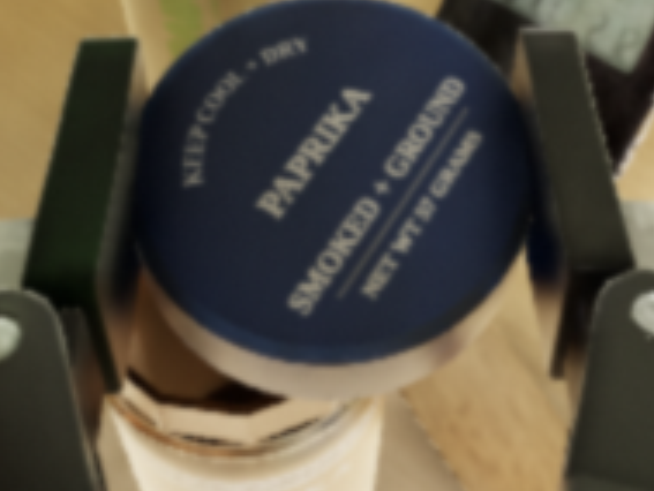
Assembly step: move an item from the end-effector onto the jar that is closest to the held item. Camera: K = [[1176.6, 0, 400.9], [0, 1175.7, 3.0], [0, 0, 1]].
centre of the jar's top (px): (237,257)
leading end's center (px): (332,205)
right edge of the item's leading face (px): (521,186)
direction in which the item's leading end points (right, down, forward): [-0.04, 0.57, 0.82]
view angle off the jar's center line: 28°
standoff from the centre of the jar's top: 13.2 mm
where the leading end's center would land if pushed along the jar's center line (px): (333,253)
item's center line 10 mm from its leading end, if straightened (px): (332,165)

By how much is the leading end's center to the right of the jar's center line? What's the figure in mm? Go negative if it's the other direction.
13.0

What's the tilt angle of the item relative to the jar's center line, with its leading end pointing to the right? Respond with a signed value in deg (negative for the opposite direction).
1

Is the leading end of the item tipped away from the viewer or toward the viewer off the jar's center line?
away

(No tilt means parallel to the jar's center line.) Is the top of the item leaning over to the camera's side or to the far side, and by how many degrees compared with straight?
To the camera's side, 5 degrees.
